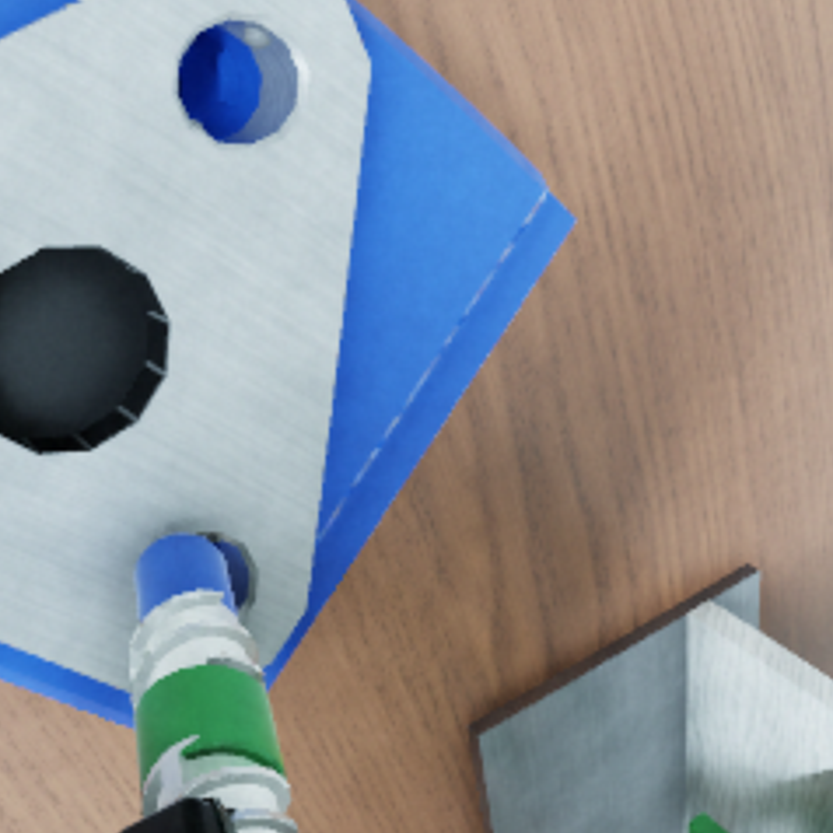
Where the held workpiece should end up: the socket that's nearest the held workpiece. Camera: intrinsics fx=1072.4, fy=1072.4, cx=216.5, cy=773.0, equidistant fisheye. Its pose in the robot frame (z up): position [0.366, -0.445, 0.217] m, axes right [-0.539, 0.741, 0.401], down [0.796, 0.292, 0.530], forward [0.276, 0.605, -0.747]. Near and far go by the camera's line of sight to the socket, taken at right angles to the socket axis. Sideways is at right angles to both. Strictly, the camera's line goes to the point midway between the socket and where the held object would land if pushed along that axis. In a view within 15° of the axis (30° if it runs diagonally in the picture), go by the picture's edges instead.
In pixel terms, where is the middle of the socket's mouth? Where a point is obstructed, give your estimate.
(199, 592)
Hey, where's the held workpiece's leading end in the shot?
(179, 563)
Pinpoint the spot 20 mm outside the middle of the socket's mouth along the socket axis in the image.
(246, 639)
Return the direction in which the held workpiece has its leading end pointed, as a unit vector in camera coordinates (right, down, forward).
[-0.11, -0.72, 0.69]
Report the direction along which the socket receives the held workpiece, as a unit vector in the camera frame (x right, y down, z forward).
[-0.40, -0.53, 0.75]
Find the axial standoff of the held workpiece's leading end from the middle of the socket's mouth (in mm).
4.1
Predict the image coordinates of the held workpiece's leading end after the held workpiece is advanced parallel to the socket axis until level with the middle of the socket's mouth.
(170, 554)
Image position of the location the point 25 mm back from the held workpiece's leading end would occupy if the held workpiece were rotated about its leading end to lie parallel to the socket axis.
(239, 623)
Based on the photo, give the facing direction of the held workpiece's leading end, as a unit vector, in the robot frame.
[-0.32, 0.12, -0.94]
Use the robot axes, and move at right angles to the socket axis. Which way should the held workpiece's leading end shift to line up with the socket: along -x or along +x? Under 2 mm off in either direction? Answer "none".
+x
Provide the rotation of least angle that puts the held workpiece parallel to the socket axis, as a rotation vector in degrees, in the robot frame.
[-7, -19, 0]
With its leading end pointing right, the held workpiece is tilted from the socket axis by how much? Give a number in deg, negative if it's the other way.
20
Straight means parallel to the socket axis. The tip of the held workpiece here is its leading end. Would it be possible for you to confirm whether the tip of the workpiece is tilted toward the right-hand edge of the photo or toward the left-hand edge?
It is tilted toward the right-hand edge.
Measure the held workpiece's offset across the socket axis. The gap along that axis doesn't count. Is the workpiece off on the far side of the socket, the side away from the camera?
No
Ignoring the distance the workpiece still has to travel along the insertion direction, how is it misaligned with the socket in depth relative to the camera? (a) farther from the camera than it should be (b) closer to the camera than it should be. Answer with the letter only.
b
